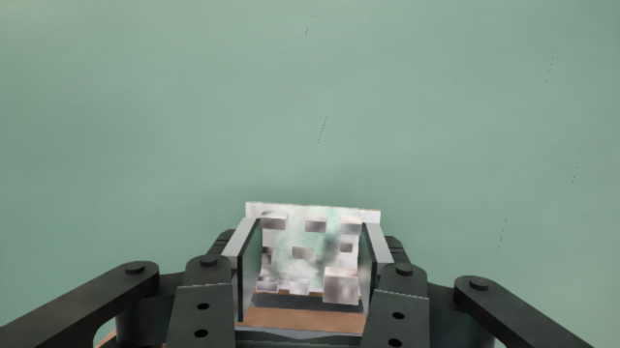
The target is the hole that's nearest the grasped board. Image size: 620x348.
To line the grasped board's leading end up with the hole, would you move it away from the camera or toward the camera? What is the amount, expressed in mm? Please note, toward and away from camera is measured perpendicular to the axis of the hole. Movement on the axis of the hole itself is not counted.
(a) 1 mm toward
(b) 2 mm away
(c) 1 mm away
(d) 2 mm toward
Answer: b
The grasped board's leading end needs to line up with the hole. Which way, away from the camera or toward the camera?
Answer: Away
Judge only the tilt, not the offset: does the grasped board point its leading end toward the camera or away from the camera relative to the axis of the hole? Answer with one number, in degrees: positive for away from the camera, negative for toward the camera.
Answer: 10.0
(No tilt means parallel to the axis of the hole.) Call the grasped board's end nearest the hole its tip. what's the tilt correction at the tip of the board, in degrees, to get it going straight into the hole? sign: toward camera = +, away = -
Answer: +10.0°
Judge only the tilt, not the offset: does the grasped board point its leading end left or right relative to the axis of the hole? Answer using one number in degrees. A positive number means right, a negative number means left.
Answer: -0.8
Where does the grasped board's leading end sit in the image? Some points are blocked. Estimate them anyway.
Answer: (308, 295)
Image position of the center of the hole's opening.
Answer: (309, 302)
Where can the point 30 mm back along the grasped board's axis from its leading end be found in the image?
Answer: (310, 229)
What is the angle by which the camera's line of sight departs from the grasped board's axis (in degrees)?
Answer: 54.8°
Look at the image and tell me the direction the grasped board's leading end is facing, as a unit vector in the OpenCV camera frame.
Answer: [-0.03, 0.95, 0.32]
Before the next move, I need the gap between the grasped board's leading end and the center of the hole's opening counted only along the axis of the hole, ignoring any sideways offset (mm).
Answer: 4 mm
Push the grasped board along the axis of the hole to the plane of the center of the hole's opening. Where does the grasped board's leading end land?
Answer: (308, 305)
